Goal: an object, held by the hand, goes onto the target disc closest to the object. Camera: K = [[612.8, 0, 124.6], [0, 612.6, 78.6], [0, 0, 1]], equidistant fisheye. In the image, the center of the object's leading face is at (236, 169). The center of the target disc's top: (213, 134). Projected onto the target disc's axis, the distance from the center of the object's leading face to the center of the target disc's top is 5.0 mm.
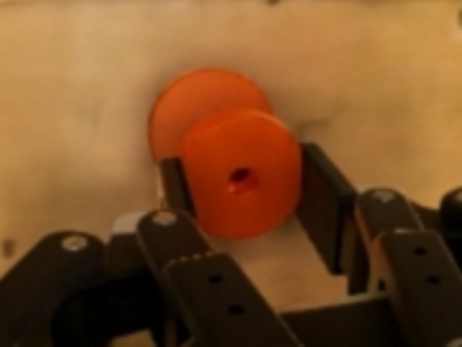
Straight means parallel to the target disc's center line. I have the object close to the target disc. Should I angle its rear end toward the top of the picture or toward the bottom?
Top
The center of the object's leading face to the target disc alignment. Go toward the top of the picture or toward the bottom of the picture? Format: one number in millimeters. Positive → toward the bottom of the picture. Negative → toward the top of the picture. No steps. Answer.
-9.5
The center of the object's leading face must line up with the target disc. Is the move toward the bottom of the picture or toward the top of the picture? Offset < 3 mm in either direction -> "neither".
Up
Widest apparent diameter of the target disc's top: 131 px
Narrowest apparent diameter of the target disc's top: 126 px
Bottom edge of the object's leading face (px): (232, 227)
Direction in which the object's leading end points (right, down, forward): [-0.02, -0.20, 0.98]
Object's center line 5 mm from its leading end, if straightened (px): (239, 173)
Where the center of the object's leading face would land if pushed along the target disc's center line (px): (233, 166)
